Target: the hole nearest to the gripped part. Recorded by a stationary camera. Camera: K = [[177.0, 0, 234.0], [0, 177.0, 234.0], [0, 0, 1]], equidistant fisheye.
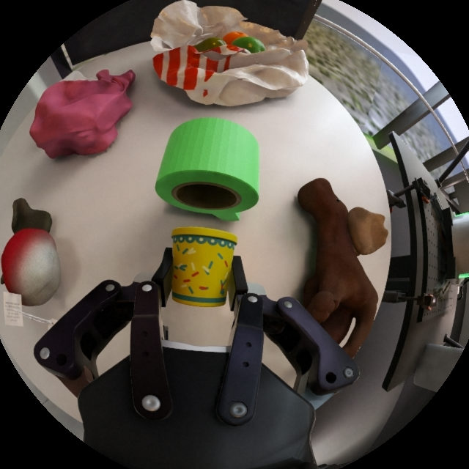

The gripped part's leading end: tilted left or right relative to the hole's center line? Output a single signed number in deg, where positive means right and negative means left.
0
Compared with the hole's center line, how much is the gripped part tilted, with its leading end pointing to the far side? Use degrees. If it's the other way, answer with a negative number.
1
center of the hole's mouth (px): [206, 198]
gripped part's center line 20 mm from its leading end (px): [201, 263]
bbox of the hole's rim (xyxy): [176, 184, 236, 208]
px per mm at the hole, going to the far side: 0.5
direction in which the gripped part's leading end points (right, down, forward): [0.08, -0.97, 0.21]
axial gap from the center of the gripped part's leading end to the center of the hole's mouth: 3.1 cm
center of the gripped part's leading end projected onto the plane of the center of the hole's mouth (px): [209, 195]
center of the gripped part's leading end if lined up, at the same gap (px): [201, 236]
